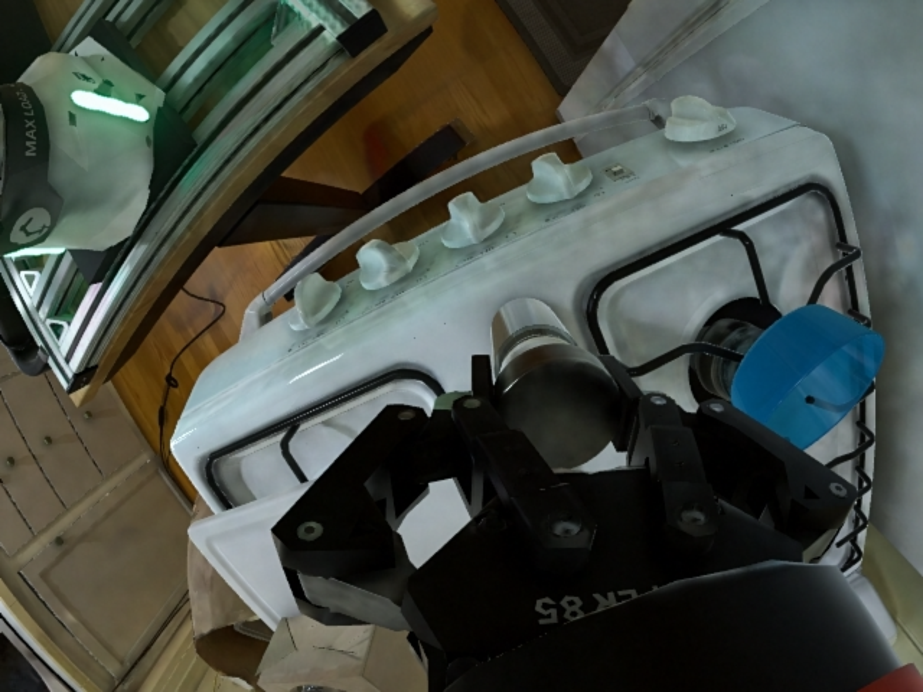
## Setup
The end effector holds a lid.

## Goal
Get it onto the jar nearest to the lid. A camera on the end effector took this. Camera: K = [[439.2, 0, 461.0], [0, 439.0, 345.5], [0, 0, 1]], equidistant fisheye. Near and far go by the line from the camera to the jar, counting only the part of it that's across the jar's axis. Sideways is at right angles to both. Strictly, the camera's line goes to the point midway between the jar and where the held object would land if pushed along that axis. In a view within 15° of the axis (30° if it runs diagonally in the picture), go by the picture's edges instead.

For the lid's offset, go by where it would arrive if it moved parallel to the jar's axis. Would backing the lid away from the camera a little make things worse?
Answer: No

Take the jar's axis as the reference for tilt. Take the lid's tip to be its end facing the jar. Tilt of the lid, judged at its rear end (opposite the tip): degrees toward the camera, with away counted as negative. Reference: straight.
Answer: -7°

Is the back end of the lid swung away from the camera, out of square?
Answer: Yes

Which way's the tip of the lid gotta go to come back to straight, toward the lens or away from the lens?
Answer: Away
